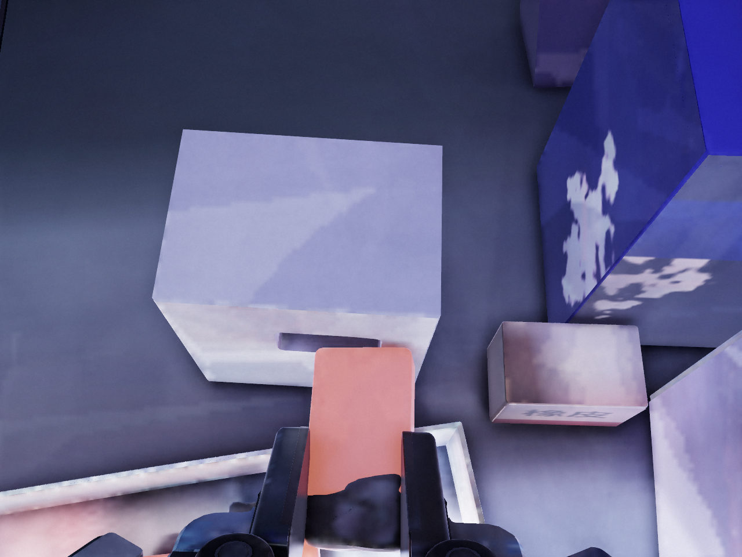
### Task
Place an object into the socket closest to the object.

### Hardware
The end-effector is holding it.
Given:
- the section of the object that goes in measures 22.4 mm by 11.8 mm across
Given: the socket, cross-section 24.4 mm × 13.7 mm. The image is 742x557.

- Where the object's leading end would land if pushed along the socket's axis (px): [366, 349]
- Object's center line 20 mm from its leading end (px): [361, 438]
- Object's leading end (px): [365, 353]
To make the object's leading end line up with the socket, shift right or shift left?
Left
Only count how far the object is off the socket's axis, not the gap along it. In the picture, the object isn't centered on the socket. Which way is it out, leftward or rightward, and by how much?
Rightward, 8.8 mm
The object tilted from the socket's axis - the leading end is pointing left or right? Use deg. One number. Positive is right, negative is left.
0
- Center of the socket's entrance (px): [328, 344]
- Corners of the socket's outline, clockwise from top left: [273, 332], [382, 338], [379, 356], [278, 350]
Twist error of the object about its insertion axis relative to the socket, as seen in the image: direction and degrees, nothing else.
counterclockwise 10°
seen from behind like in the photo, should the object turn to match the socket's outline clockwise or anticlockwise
clockwise
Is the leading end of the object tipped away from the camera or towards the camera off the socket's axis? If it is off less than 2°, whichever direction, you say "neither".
Away
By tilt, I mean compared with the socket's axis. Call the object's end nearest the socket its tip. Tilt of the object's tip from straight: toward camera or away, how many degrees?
Away, 4°
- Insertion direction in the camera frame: [0.05, -0.92, 0.39]
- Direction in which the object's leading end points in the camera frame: [0.04, -0.89, 0.45]
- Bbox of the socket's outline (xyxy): [273, 332, 382, 356]
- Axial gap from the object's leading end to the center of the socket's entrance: 1.0 mm
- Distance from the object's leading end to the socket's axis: 9.0 mm
